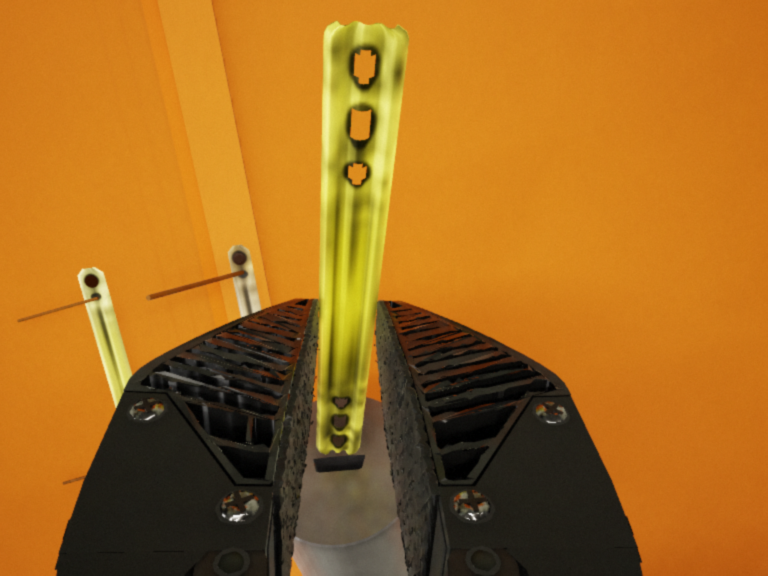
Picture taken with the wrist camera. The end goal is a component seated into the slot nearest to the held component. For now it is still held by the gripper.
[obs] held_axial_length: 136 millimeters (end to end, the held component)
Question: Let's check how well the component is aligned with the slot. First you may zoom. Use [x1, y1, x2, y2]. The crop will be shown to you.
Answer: [250, 340, 400, 490]
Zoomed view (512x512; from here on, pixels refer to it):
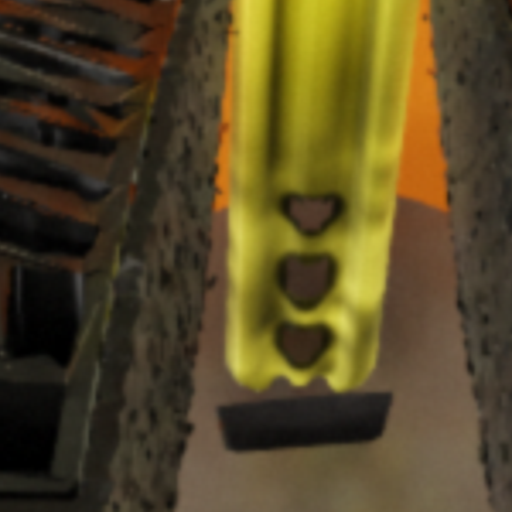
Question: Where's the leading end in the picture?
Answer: (300, 382)
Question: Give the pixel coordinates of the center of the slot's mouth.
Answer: (303, 421)
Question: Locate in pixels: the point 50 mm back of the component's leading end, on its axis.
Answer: (322, 56)
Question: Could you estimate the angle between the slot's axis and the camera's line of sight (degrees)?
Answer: 29°
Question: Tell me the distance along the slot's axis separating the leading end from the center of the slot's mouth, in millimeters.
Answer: 3.5 mm
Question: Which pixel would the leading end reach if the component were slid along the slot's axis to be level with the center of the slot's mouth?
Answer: (305, 400)
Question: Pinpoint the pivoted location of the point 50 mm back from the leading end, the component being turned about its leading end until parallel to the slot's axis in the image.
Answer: (195, 55)
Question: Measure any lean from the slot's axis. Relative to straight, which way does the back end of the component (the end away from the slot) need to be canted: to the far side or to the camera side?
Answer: Far side
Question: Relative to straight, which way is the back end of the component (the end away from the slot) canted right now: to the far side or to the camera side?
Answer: Camera side
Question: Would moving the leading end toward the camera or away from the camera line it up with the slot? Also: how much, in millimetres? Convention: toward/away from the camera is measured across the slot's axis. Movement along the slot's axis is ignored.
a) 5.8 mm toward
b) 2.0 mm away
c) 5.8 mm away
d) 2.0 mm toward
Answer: d
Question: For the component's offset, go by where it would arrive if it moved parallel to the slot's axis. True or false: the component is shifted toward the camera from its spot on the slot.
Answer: False
